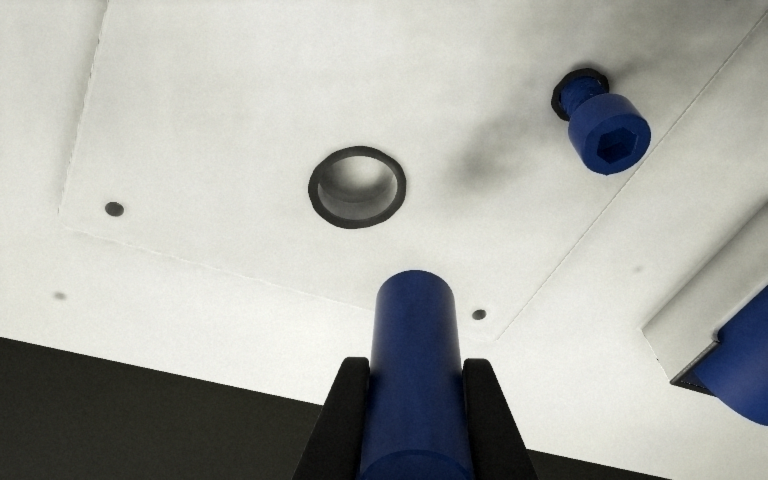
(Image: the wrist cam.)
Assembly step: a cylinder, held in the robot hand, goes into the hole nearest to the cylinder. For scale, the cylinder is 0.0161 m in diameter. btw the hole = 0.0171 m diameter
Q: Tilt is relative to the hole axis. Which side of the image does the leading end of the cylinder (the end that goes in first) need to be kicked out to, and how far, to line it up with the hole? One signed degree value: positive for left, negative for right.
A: 6°
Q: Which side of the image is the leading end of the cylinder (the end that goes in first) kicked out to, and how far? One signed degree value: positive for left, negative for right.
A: -6°
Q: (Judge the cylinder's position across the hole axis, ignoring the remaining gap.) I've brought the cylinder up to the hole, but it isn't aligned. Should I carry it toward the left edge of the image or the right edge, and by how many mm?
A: The left edge, 8.0 mm
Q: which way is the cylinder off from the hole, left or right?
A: right
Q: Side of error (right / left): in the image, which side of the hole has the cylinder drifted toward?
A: Right
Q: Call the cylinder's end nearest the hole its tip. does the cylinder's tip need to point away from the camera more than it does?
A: no
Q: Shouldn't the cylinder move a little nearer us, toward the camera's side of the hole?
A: Yes
